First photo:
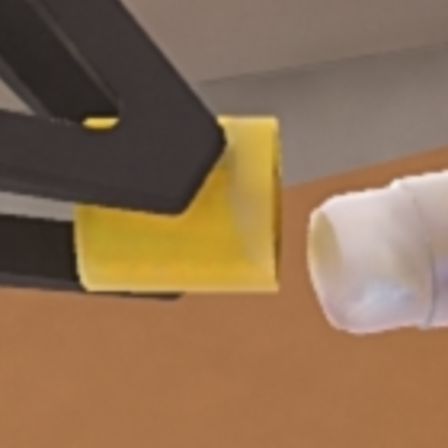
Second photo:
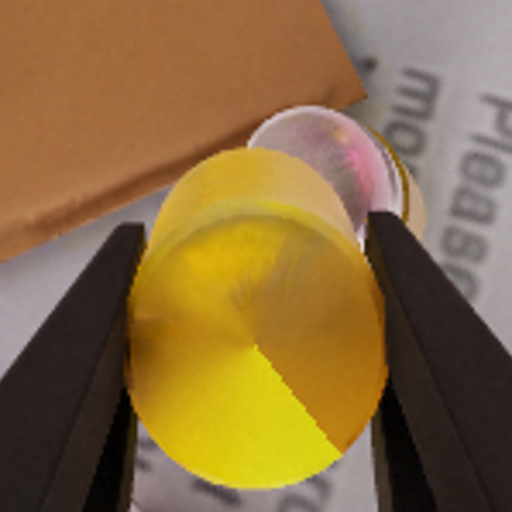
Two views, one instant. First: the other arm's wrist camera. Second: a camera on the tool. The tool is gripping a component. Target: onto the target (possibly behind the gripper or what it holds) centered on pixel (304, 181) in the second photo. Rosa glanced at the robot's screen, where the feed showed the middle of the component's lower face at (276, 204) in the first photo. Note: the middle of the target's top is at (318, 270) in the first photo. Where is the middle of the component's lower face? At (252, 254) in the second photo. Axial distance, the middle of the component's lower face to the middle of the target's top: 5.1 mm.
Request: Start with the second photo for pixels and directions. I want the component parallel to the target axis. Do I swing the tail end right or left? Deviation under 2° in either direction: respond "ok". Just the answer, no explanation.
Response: Left

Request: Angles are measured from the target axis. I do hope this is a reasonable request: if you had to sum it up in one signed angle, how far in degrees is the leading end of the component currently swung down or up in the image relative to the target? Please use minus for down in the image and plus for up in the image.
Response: +16°

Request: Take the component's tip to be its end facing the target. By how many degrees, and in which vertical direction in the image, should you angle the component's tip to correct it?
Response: 16° down

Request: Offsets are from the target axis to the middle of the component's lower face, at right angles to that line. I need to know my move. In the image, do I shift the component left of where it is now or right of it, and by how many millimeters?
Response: Right of it, 6.0 mm

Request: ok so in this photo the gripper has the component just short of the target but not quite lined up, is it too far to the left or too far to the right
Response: too far to the left

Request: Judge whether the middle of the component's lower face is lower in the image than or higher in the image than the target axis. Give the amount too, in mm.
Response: 8.9 mm lower
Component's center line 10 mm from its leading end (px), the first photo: (209, 204)
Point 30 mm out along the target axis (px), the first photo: (125, 304)
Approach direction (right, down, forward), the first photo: [0.97, -0.13, 0.22]
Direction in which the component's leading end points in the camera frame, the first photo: [0.99, -0.02, -0.11]
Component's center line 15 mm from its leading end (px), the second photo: (254, 294)
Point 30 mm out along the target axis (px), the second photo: (260, 158)
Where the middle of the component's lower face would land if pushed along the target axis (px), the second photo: (260, 254)
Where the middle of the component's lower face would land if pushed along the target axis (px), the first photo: (309, 199)
